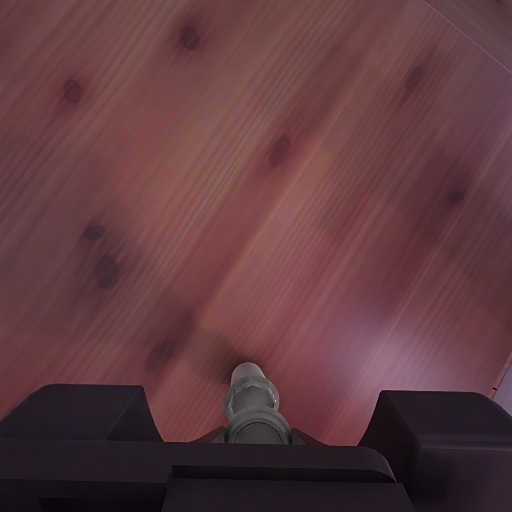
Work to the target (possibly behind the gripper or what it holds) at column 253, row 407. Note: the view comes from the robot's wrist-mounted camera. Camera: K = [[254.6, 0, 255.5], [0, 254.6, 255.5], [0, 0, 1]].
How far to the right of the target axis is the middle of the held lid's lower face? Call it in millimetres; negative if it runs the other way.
-0.8
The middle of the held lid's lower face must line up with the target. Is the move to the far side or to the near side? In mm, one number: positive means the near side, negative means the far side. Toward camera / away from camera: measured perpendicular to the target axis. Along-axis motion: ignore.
1.8
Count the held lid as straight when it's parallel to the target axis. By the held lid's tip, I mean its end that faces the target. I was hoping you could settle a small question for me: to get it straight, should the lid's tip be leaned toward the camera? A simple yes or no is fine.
Yes
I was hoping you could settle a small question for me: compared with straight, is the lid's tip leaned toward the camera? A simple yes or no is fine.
No
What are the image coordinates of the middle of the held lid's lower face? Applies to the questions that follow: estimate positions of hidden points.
[258, 440]
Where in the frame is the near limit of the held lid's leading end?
[251, 405]
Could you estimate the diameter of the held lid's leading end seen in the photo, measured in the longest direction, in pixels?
73
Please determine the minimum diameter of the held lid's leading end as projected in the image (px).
69
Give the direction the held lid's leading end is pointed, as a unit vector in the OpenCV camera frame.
[0.01, 0.08, 1.00]
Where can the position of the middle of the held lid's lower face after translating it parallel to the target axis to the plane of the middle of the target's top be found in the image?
[252, 410]
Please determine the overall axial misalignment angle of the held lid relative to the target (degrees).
9
